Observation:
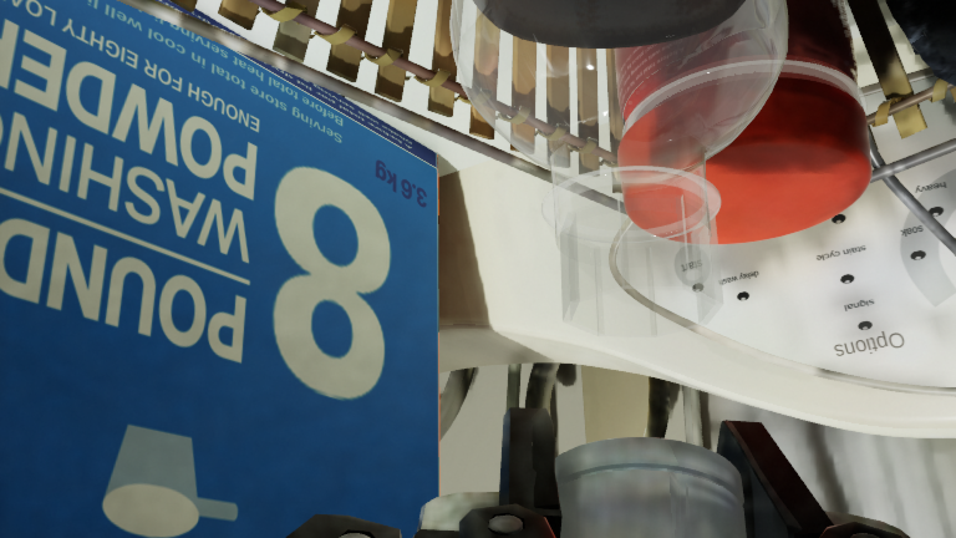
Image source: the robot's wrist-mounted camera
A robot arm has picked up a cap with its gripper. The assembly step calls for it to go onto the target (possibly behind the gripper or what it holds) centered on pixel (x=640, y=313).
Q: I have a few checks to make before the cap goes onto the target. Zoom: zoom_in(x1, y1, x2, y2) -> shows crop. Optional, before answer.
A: zoom_in(400, 98, 840, 538)
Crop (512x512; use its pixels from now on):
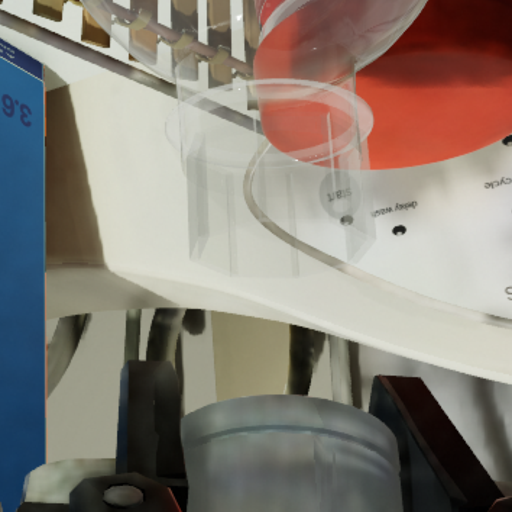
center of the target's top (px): [279, 250]
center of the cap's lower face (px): [279, 447]
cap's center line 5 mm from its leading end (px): [281, 482]
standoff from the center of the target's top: 27.2 mm
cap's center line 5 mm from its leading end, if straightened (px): [281, 485]
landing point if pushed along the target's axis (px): [268, 257]

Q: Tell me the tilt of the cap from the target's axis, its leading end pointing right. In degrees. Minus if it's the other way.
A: 0.7

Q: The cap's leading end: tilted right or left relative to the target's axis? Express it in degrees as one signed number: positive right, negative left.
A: 0.7

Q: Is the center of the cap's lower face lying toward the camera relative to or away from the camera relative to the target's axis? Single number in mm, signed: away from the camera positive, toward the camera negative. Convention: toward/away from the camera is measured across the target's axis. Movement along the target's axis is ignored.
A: 2.6

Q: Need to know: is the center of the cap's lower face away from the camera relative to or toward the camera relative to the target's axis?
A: away

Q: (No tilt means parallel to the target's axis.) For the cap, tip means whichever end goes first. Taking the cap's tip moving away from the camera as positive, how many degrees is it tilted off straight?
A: 15.2°

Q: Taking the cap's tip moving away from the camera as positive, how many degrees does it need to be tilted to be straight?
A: -15.2°

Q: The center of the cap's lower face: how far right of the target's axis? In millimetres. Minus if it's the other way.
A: -1.7

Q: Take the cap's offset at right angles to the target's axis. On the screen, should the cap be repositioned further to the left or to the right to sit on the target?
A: It should be repositioned further to the right.
